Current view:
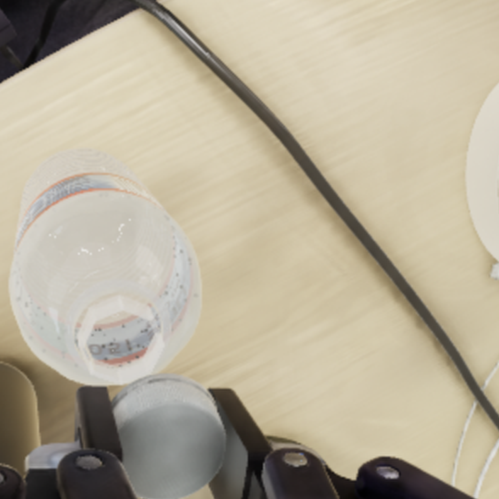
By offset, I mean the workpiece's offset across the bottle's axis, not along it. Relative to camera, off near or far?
Far

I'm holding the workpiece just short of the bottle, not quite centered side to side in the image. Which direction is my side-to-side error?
Rightward.
